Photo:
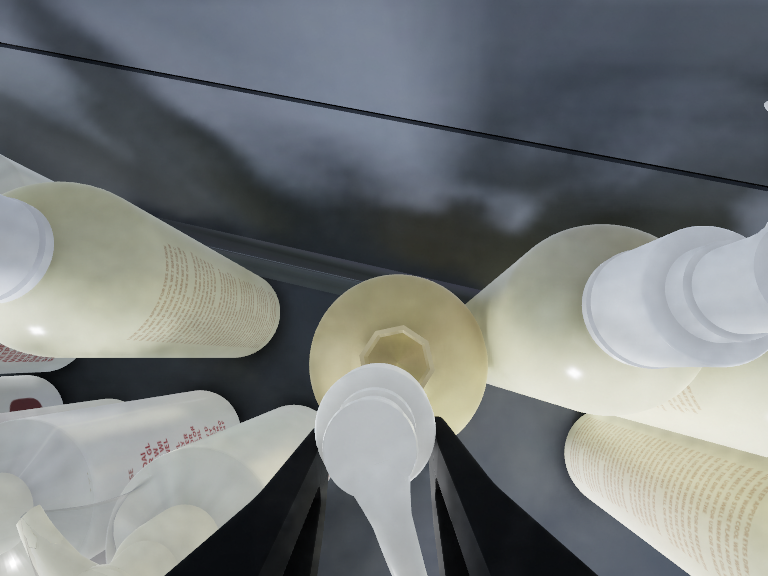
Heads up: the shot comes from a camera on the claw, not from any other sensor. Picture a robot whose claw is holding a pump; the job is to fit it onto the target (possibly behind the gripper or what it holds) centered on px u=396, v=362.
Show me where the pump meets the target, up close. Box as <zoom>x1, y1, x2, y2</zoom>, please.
<zoom>290, 280, 560, 550</zoom>
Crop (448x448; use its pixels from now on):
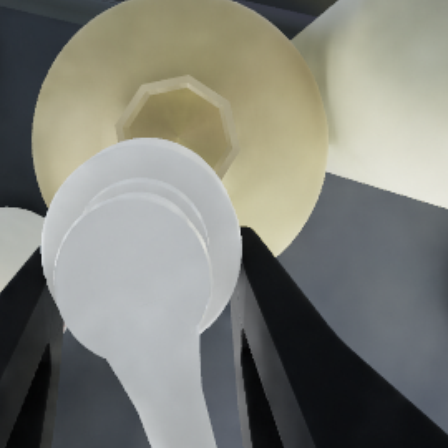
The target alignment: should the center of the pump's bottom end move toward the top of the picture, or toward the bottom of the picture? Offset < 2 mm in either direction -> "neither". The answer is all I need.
up
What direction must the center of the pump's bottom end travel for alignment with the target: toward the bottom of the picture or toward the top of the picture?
up
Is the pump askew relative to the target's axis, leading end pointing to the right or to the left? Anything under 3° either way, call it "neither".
neither
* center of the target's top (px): (176, 137)
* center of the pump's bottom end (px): (146, 225)
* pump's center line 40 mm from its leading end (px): (131, 280)
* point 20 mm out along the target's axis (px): (175, 139)
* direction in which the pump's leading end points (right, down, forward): [0.03, 0.16, 0.99]
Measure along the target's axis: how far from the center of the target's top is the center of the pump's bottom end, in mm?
Hard to tell from nearly end-on: roughly 2 to 16 mm. A look from the side would help.
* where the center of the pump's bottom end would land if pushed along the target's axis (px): (150, 217)
